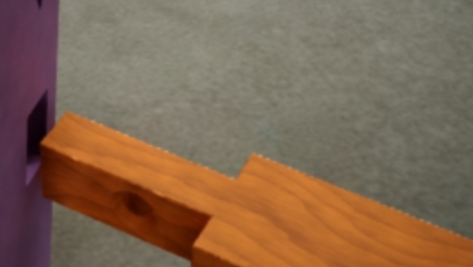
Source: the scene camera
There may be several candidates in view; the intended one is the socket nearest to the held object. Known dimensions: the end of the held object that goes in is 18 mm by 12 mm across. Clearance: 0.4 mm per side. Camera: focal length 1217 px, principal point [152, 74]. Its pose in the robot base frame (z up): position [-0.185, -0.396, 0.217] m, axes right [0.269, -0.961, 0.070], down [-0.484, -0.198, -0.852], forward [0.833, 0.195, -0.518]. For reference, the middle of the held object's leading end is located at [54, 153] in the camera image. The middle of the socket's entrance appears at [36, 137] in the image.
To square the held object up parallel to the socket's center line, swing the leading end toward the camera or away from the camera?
Toward

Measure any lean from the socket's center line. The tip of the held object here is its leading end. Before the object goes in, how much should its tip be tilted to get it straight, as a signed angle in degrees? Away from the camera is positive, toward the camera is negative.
-7°

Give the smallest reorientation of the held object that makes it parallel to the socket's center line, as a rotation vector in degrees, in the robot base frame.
[-4, 0, 11]

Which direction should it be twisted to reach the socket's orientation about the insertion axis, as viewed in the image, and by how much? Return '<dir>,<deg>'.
clockwise,12

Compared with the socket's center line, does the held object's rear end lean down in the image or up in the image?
Down

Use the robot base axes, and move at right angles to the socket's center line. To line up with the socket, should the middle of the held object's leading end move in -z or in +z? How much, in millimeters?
+z, 5.3 mm

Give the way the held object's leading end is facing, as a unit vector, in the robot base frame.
[0.19, 0.98, 0.06]

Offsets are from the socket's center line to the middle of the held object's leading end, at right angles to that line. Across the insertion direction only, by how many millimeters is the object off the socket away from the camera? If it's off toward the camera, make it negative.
+5.2 mm

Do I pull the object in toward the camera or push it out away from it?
Pull it in toward the camera, 5.2 mm.
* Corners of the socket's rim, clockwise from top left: [47, 87], [45, 156], [26, 187], [27, 117]
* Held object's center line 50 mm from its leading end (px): [253, 237]
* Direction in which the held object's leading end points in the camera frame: [-0.88, -0.34, 0.32]
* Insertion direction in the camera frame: [-0.96, -0.20, 0.19]
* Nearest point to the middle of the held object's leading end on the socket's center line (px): [50, 140]
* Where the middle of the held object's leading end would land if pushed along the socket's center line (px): [40, 150]
